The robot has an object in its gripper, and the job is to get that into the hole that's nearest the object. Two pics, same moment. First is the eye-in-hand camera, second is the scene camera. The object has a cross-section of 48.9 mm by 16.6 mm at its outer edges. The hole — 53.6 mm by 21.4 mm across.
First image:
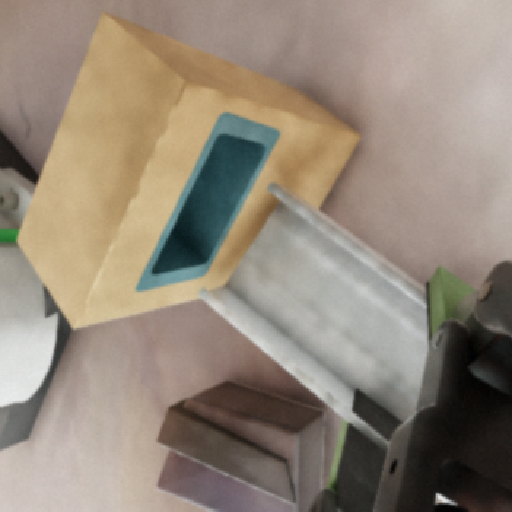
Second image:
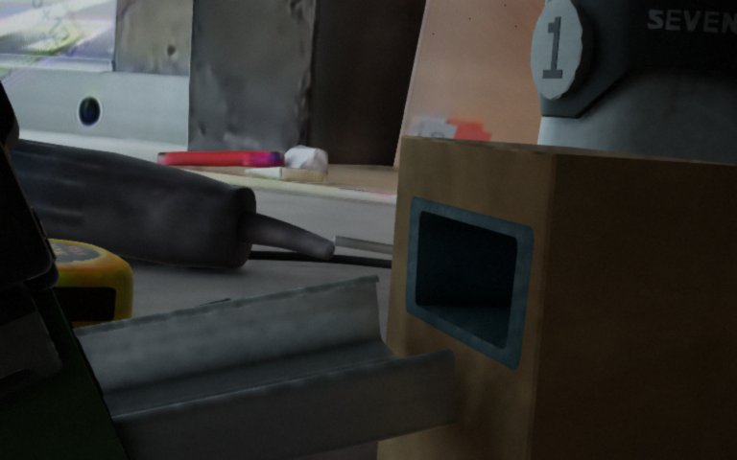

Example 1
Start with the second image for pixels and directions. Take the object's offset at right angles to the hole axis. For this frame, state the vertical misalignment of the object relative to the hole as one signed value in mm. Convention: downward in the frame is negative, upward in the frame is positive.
-15 mm
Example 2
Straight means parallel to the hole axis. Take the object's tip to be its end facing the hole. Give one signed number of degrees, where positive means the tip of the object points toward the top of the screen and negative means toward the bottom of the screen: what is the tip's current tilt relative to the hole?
11.5
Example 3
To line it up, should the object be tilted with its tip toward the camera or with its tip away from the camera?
Tilt it 1.9° with its tip away from the camera.
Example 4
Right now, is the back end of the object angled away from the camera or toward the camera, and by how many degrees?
Away from the camera, 1.9 degrees
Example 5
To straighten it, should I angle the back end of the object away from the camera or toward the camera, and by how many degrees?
Toward the camera, 1.9 degrees
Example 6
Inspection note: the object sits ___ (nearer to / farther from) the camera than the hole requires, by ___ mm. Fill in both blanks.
Farther from, 13 mm
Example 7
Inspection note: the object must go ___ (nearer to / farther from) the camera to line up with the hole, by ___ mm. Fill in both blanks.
Nearer to, 13 mm
